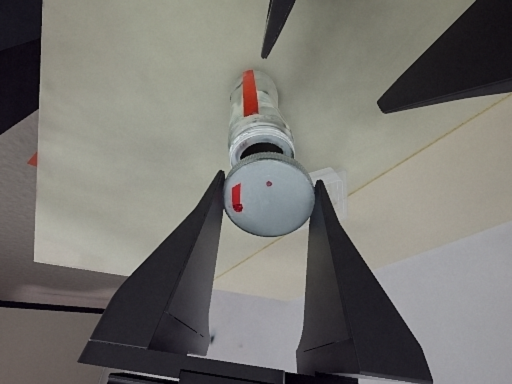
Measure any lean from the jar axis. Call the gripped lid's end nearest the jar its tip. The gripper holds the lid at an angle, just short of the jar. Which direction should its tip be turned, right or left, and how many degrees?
Left, 6.1 degrees
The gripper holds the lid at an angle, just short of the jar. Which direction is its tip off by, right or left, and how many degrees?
Right, 6.1 degrees
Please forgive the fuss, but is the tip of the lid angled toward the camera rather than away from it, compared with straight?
No
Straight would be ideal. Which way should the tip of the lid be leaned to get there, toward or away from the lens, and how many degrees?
Toward the lens, 18.3°
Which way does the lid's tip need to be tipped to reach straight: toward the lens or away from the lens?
Toward the lens, by 18.3°.
